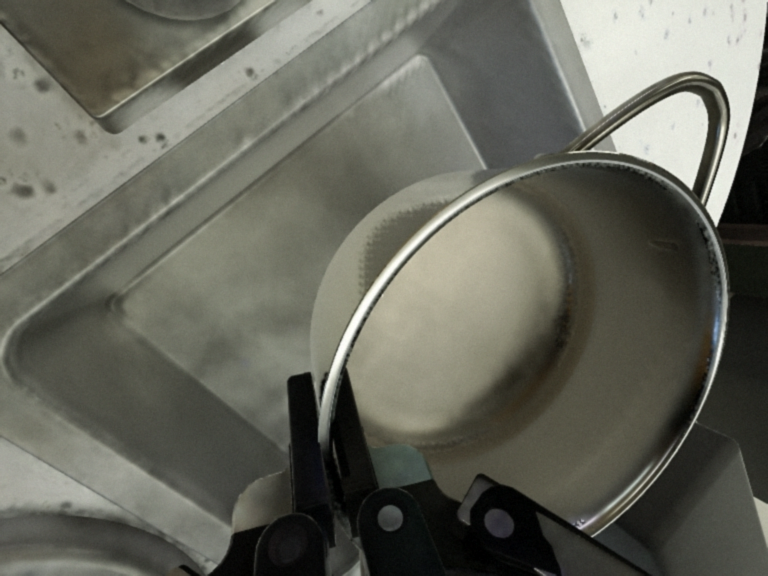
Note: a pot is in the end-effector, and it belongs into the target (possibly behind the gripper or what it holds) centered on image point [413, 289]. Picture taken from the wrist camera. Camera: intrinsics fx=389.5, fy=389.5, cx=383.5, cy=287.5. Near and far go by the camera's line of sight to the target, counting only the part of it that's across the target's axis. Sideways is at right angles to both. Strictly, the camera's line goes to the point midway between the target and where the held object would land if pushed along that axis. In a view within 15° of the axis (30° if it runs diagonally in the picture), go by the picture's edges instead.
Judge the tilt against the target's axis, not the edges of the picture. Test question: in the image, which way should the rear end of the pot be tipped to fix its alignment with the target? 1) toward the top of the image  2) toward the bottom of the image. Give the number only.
1
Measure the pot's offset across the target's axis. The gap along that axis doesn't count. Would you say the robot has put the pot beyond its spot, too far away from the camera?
Yes
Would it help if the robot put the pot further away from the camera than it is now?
No
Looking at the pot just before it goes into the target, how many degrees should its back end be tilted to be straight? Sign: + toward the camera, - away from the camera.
-2°
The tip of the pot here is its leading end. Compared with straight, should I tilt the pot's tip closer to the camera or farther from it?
Closer to the camera.
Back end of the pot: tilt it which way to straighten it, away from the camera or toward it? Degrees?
Away from the camera, 2°
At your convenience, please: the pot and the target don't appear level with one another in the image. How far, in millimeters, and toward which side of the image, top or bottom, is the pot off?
Toward the bottom, 5.0 mm
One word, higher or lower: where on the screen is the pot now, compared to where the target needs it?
lower
